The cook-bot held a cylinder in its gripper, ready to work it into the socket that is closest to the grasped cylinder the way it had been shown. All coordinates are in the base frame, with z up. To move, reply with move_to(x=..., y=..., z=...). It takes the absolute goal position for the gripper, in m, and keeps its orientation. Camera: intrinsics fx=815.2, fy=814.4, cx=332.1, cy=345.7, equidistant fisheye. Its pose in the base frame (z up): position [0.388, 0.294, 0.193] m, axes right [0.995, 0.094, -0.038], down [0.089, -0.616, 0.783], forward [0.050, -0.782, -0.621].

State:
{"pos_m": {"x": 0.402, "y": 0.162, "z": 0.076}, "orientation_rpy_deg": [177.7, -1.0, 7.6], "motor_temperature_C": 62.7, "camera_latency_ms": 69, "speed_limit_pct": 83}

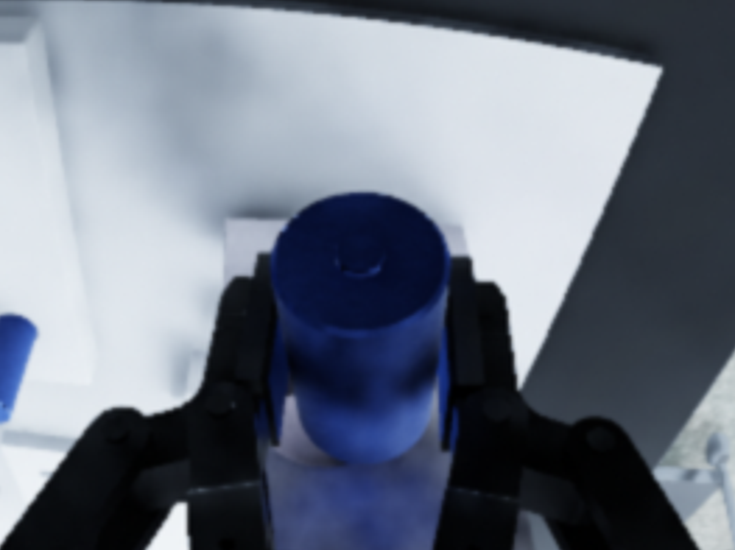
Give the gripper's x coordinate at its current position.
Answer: 0.402
